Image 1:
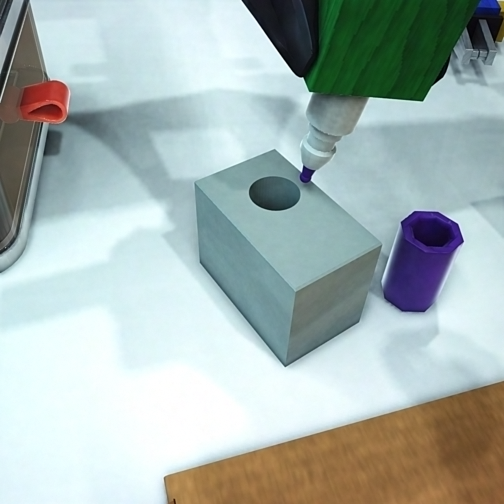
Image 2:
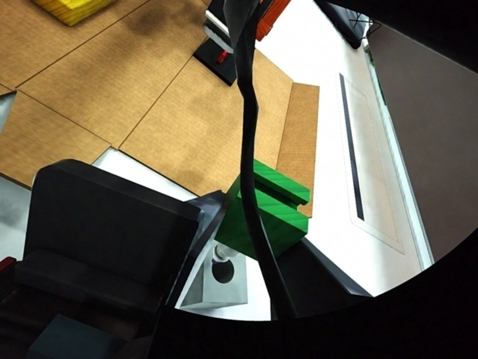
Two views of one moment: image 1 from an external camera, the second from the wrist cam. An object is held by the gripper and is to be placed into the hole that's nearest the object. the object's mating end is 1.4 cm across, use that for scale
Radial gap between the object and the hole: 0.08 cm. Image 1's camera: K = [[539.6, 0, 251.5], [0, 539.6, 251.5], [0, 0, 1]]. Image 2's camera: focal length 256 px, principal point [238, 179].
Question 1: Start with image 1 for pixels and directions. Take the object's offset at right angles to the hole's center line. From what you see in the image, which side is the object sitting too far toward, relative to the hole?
The right
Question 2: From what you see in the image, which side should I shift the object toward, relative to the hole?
The left
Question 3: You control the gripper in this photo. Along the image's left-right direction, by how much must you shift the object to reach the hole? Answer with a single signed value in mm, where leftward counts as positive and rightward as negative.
+8.4 mm
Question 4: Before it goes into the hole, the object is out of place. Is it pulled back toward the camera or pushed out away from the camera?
Pushed out
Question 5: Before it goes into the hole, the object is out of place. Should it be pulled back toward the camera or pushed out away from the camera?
Pulled back
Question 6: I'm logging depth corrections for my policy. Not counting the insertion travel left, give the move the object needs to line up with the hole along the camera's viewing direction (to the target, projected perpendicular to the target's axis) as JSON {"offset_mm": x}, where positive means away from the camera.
{"offset_mm": -3.1}
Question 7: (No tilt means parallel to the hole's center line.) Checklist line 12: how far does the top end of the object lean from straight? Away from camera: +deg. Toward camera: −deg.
-2°
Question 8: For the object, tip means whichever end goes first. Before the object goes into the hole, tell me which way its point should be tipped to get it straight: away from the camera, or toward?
Toward
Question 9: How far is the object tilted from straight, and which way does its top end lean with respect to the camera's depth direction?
2 degrees, top end toward the camera
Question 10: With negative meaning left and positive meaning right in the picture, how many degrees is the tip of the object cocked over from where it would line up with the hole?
-12°
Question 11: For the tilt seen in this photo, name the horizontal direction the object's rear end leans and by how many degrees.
Right, 12°
